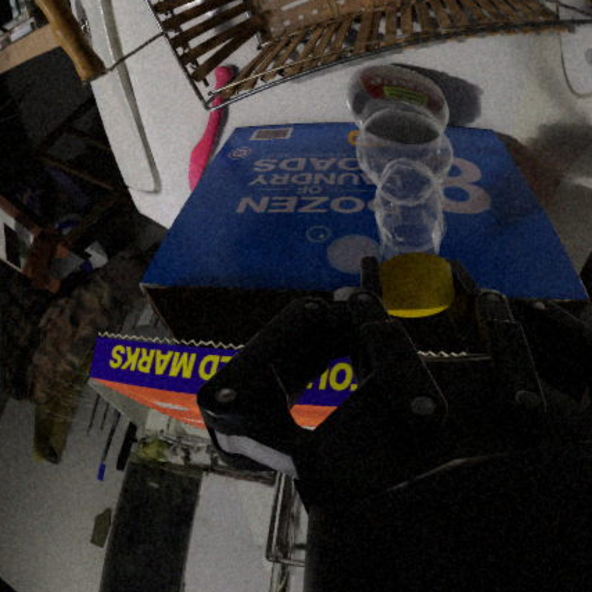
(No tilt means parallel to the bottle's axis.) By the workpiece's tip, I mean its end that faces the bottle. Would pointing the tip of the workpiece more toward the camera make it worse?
Yes
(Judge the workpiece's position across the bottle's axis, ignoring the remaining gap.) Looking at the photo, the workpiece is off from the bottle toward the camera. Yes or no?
No
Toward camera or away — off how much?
3.0 mm away from the camera.
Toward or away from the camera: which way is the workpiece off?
Away from the camera
